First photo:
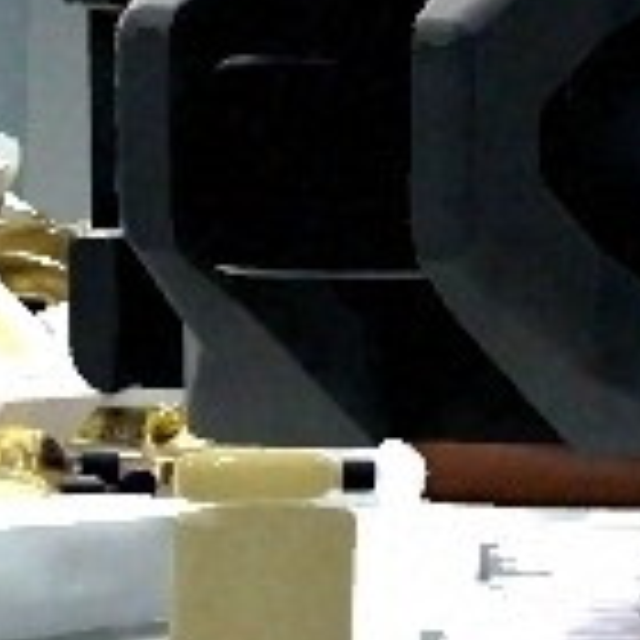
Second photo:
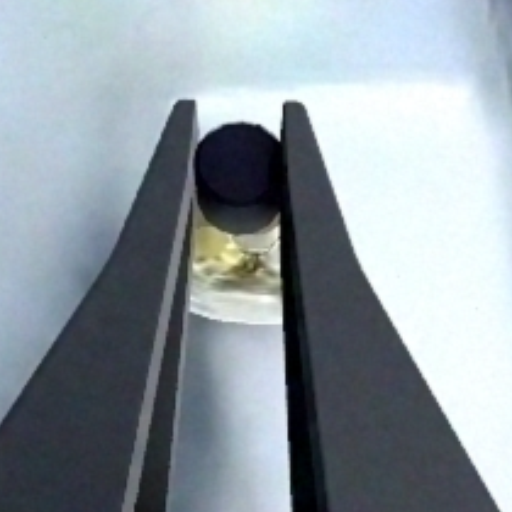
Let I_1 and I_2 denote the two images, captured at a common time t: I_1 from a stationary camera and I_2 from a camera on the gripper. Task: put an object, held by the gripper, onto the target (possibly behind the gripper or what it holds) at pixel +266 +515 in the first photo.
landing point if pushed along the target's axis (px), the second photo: (240, 219)
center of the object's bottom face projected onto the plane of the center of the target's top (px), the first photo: (321, 510)
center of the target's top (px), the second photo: (255, 205)
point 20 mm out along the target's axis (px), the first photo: (275, 215)
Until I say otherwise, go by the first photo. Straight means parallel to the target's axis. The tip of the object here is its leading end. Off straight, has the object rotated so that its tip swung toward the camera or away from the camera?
Away from the camera
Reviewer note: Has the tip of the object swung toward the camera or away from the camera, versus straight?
The tip has swung 4° away from the camera.
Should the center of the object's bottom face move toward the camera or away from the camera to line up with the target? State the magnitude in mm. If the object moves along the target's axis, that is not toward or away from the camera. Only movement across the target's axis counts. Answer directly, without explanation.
2 mm toward
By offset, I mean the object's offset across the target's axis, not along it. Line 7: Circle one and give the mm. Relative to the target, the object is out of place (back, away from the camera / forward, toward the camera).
Back, away from the camera, 2 mm
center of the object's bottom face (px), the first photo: (329, 272)
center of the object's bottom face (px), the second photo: (240, 193)
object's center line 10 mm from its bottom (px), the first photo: (330, 125)
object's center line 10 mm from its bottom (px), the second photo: (240, 170)
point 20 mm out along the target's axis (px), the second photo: (257, 170)
